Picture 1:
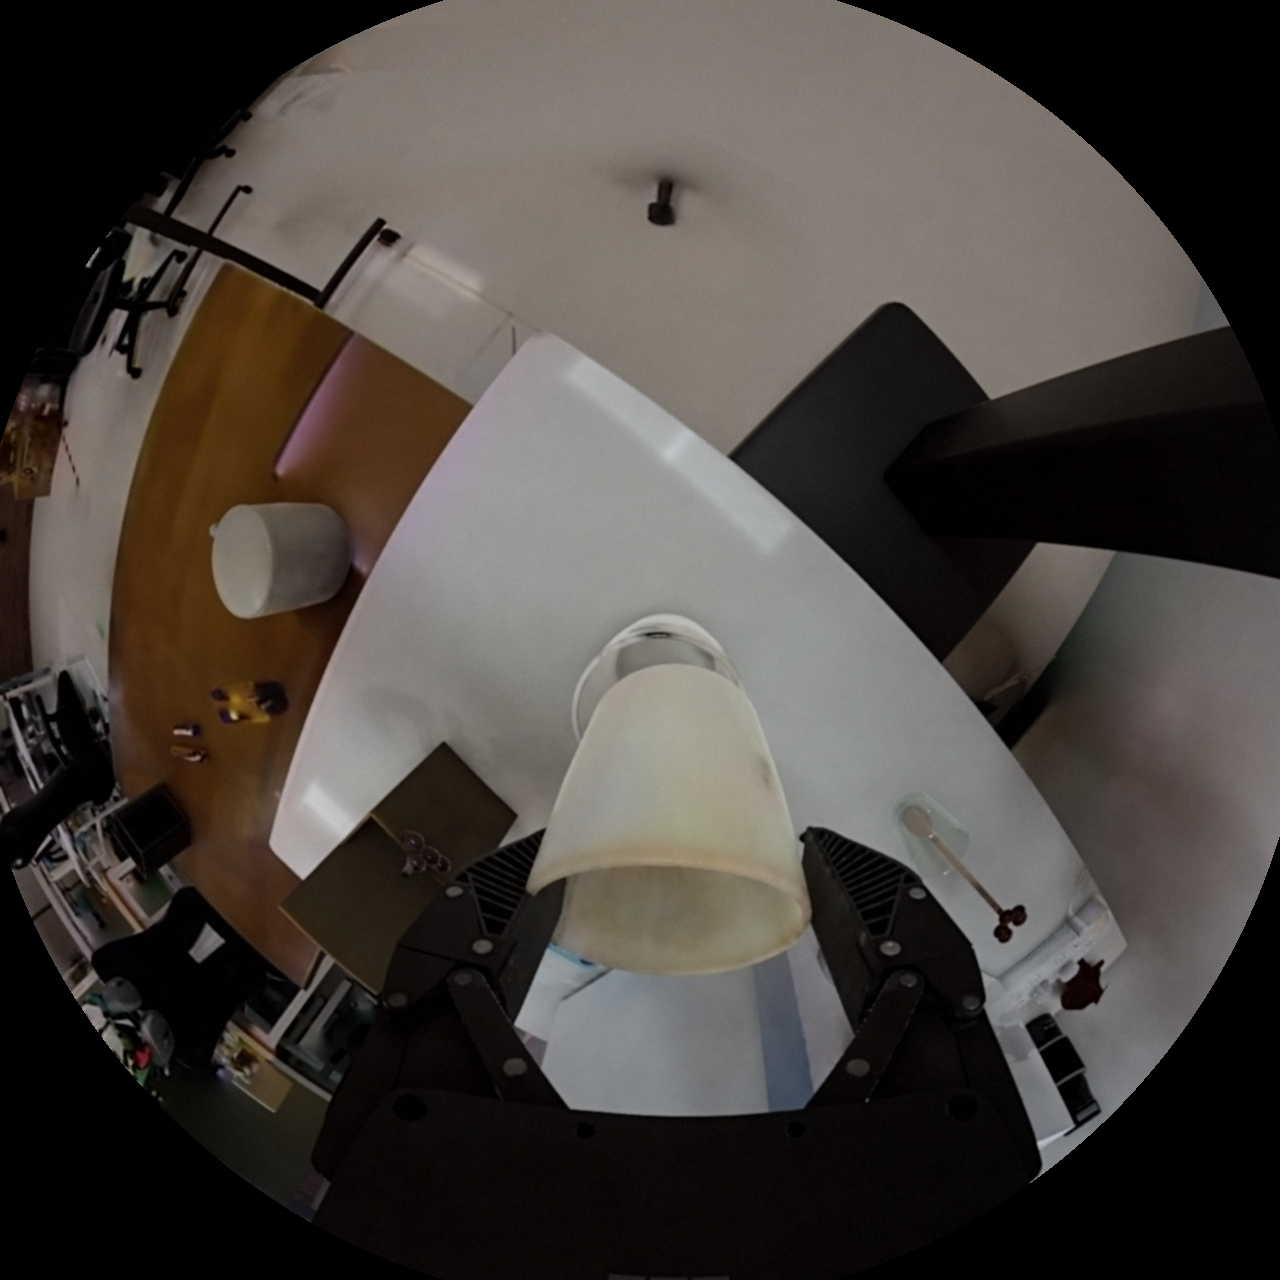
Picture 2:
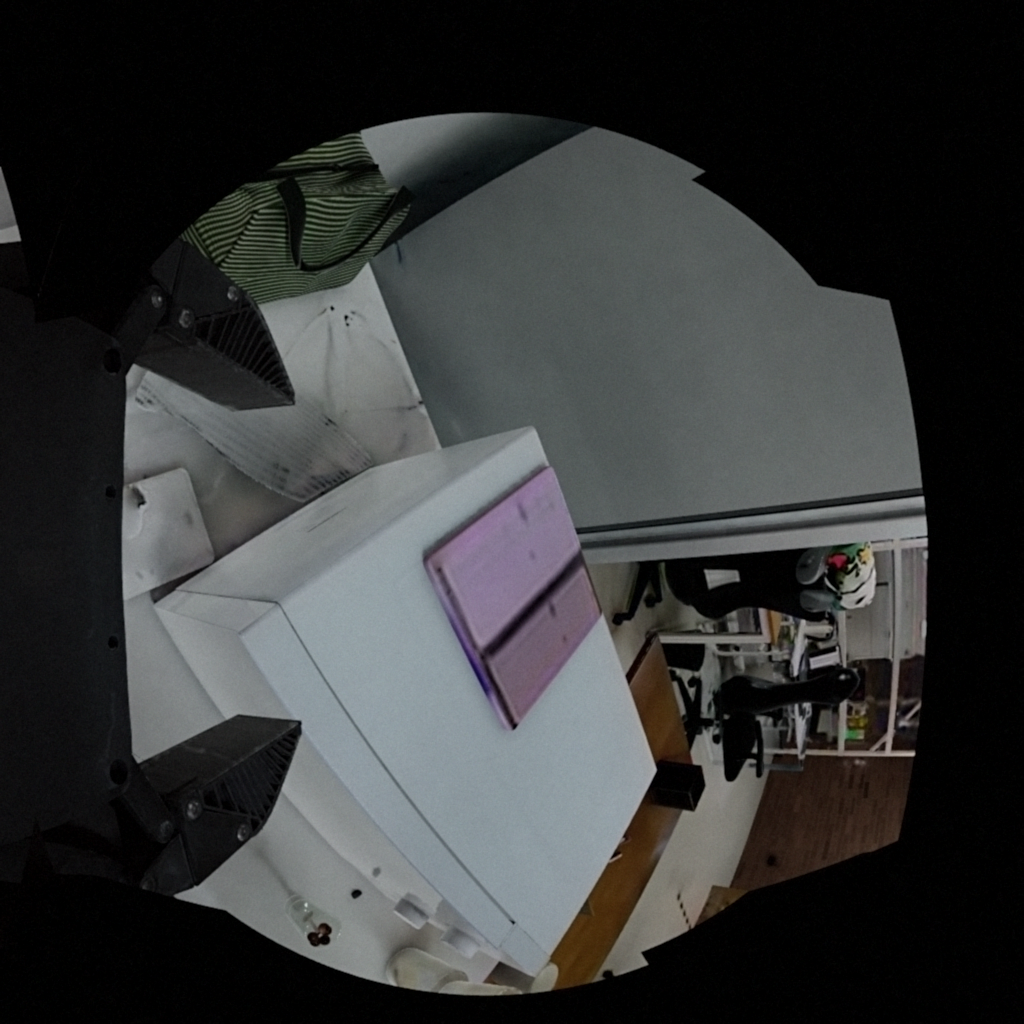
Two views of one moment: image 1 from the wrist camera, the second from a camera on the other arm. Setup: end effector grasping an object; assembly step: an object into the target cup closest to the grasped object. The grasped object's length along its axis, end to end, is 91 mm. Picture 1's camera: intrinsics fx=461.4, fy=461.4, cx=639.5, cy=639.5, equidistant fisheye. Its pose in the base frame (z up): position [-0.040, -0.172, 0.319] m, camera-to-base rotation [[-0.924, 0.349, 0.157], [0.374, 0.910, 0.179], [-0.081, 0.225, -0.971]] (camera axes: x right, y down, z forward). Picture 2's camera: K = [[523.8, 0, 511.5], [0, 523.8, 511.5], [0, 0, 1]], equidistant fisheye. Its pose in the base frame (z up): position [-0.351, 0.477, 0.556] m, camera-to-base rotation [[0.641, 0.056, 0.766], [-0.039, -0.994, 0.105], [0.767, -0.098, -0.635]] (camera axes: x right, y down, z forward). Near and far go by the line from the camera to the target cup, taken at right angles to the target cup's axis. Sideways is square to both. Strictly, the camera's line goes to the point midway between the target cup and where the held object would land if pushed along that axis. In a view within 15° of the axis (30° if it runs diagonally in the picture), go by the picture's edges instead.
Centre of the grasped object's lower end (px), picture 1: (675, 727)
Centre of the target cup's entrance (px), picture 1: (660, 721)
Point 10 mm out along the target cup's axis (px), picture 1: (659, 730)
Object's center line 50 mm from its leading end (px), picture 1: (671, 823)
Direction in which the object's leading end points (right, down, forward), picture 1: [0.09, -0.50, 0.86]
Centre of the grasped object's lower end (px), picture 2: (451, 1002)
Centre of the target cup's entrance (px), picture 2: (448, 994)
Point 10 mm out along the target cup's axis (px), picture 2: (453, 997)
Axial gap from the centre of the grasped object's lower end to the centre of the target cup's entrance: 15 mm
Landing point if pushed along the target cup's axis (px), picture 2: (443, 997)
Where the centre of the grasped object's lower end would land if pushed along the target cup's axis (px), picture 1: (675, 714)

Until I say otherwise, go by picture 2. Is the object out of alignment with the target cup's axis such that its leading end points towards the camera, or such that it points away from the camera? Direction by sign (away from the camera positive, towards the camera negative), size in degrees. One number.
10

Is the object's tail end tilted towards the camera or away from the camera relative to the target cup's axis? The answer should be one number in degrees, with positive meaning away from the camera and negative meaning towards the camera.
-10

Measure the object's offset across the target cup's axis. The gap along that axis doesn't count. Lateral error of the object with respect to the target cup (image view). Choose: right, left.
Left

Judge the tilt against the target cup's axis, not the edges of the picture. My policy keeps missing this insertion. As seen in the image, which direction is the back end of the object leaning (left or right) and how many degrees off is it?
Right, 14 degrees

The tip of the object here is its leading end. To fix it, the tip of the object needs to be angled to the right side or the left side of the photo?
It needs to be angled to the right side.

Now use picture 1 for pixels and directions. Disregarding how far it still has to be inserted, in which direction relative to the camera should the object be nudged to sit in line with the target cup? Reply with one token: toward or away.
away

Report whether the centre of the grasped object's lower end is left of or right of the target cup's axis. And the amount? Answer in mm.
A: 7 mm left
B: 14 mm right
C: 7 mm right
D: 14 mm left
C

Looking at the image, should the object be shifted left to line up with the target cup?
Yes
